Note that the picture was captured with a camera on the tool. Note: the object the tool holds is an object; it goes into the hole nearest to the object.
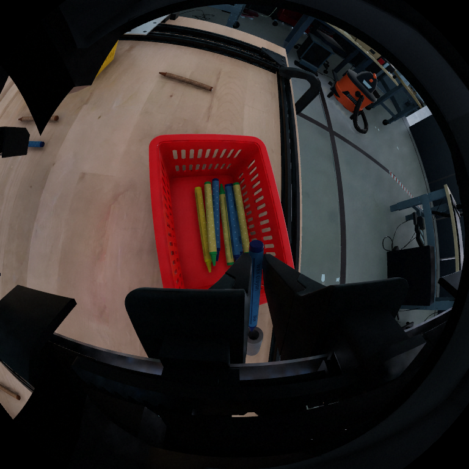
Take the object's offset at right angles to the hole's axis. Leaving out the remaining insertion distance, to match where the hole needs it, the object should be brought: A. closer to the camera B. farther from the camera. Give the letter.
A
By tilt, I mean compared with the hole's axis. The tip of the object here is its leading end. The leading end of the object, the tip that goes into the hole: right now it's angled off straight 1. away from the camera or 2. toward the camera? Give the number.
2
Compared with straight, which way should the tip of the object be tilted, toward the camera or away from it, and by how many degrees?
Away from the camera, 6°
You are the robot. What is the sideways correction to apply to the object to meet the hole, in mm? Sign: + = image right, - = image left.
+2.2 mm
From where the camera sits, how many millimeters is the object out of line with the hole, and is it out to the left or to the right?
2.2 mm, to the left
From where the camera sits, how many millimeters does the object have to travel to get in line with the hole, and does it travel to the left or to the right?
2.2 mm, to the right
